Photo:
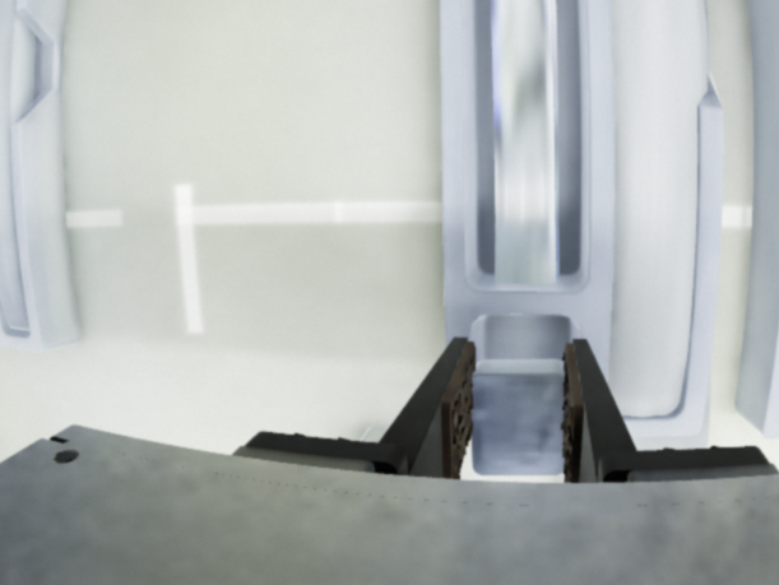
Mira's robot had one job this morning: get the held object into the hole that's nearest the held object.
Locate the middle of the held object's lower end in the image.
(520, 407)
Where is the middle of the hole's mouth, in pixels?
(524, 366)
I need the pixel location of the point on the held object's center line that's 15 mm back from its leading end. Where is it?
(518, 425)
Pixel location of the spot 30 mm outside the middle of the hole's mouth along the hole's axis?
(520, 402)
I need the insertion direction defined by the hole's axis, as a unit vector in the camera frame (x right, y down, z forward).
[0.14, -0.18, 0.97]
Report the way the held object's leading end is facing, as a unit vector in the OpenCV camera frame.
[0.13, -0.10, 0.99]
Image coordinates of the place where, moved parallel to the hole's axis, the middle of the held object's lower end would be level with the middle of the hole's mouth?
(523, 385)
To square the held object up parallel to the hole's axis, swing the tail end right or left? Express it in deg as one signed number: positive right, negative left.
0.0
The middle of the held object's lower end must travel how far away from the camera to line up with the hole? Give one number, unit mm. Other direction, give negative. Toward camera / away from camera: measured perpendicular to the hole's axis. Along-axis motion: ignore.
-6.9
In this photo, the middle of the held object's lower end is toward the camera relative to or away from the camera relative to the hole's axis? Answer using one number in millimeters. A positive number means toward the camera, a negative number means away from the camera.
-6.9
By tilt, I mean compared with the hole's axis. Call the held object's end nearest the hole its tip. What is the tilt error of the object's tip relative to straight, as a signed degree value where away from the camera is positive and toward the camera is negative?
+4.2°
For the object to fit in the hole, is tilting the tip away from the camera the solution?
No
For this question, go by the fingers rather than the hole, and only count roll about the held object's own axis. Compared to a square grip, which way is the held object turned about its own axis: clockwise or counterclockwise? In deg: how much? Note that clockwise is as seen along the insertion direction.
Counterclockwise, 1.9°
